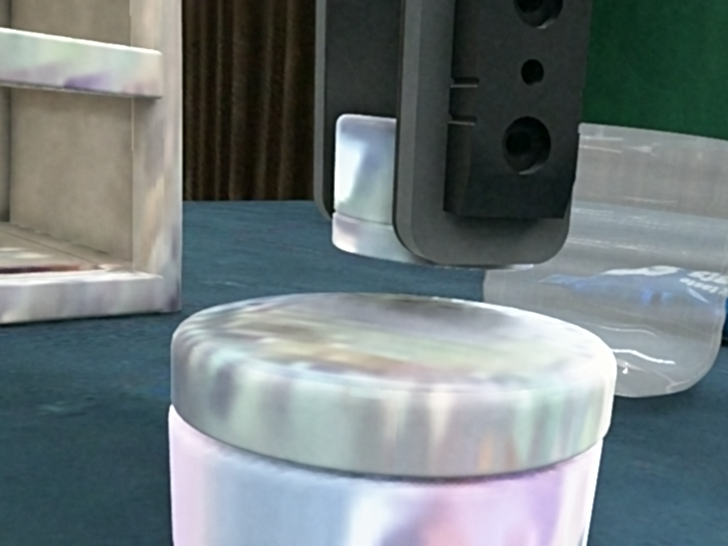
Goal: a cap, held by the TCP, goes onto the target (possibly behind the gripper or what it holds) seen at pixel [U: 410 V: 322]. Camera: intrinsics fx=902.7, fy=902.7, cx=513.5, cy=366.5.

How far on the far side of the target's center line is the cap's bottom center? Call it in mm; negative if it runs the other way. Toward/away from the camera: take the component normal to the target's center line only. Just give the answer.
10
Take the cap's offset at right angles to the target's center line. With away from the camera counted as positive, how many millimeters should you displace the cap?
-10 mm
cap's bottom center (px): x=434, y=257
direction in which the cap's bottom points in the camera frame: [-0.09, 0.96, 0.25]
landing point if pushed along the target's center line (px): x=430, y=310
